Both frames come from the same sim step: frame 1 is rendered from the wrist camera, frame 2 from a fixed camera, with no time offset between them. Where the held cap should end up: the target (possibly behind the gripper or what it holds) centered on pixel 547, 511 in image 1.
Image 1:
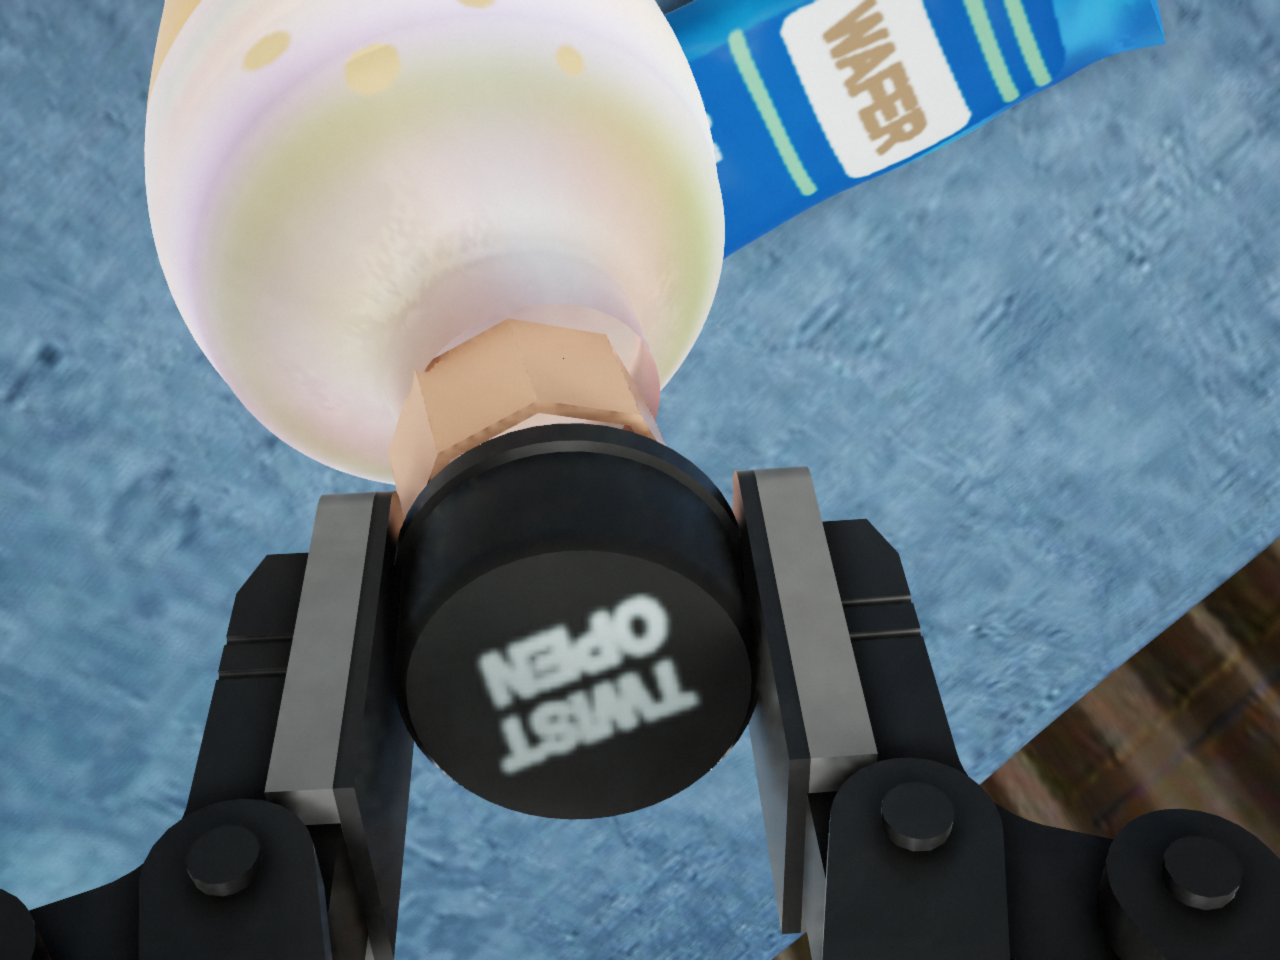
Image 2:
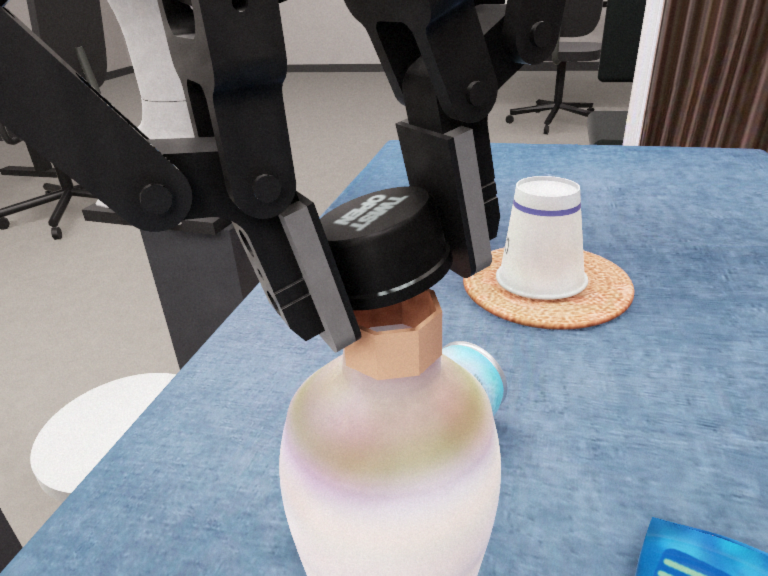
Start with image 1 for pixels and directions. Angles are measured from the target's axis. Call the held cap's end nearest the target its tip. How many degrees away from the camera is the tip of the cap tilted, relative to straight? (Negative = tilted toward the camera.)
11°
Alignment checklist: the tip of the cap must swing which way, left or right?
left
